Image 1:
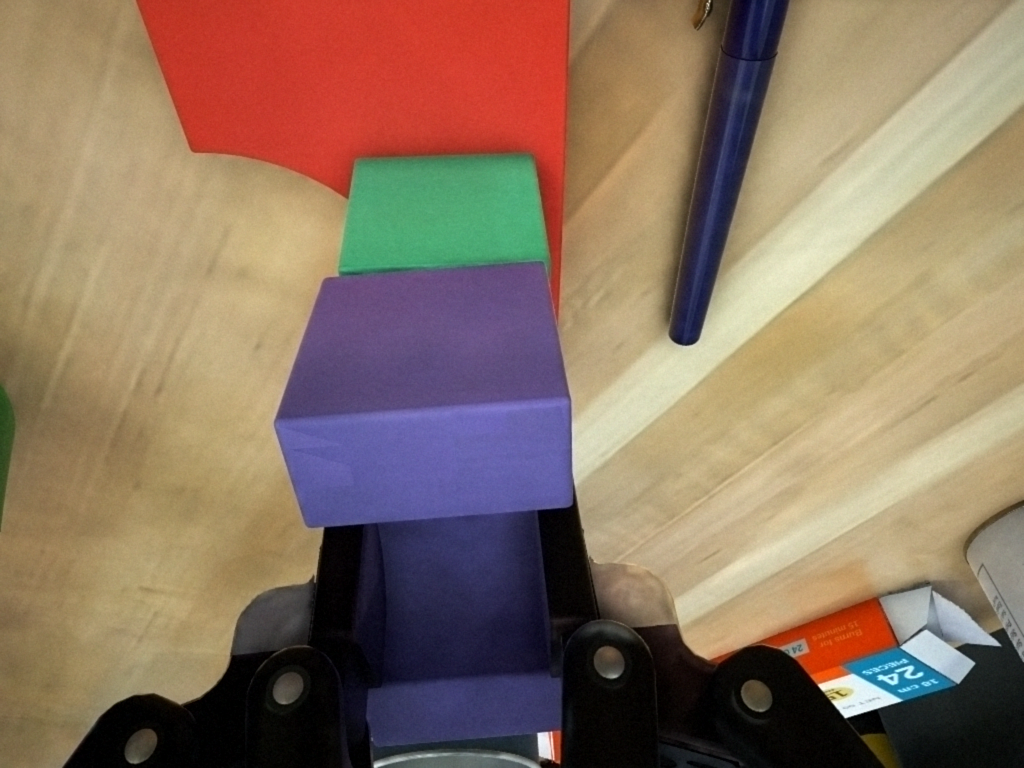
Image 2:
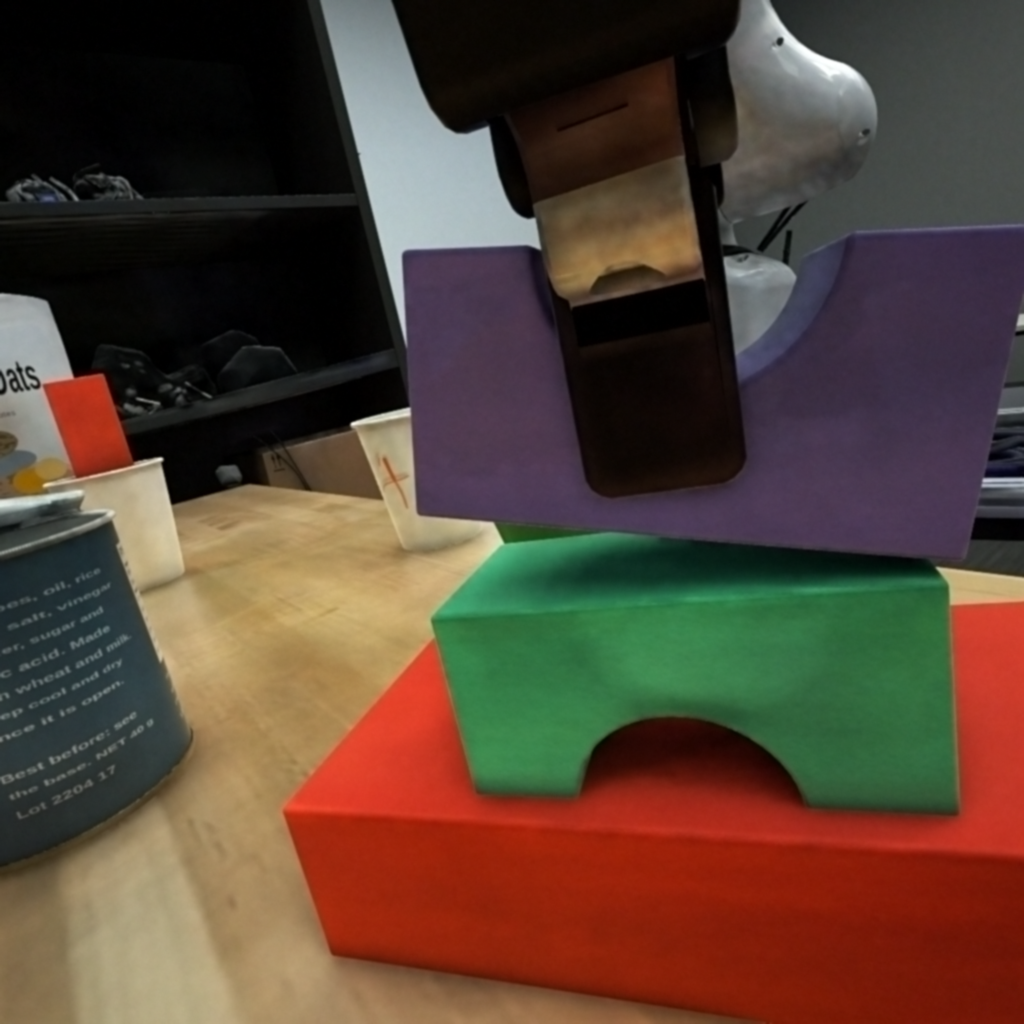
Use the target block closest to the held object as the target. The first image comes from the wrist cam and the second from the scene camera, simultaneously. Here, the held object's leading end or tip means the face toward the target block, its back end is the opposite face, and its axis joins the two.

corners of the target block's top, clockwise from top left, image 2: (496, 541), (884, 501), (958, 581), (425, 615)
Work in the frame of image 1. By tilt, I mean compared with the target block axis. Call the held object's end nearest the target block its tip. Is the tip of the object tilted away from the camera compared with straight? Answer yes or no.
yes
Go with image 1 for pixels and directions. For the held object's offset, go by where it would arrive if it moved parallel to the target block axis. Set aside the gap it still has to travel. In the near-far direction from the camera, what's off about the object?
It's too near the camera.
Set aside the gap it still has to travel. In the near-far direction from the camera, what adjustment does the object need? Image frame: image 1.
Move it farther from the camera.
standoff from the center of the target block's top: 9.7 mm
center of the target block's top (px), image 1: (459, 410)
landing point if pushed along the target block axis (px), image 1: (457, 405)
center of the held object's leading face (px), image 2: (666, 501)
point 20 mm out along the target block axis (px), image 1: (459, 490)
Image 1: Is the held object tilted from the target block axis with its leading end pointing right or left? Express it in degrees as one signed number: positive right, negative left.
0.0
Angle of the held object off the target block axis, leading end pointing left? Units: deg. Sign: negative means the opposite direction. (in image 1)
0.0
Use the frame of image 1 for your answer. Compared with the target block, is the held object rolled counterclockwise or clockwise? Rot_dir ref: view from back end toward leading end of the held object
counterclockwise
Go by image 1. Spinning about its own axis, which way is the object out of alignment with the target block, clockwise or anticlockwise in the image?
It's out anticlockwise.
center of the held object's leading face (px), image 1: (457, 442)
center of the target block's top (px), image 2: (664, 556)
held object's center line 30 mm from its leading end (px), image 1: (457, 560)
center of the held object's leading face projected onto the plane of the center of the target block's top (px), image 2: (674, 554)
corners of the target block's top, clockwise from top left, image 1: (333, 269), (553, 258), (546, 507), (393, 516)
